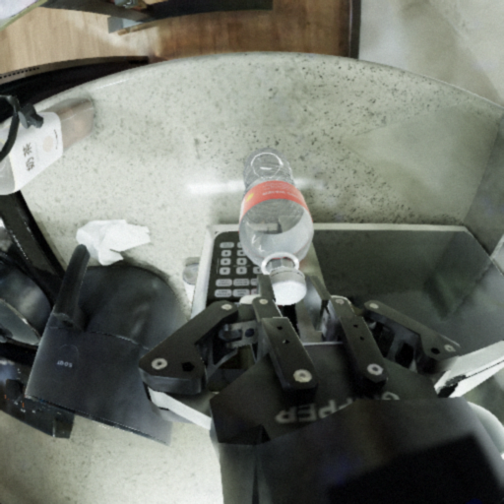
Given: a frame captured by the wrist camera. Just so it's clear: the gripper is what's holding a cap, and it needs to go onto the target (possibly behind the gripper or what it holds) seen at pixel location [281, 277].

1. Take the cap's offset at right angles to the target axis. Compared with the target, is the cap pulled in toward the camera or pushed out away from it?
Pulled in
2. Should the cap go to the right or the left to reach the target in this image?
The left
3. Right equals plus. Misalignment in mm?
2 mm
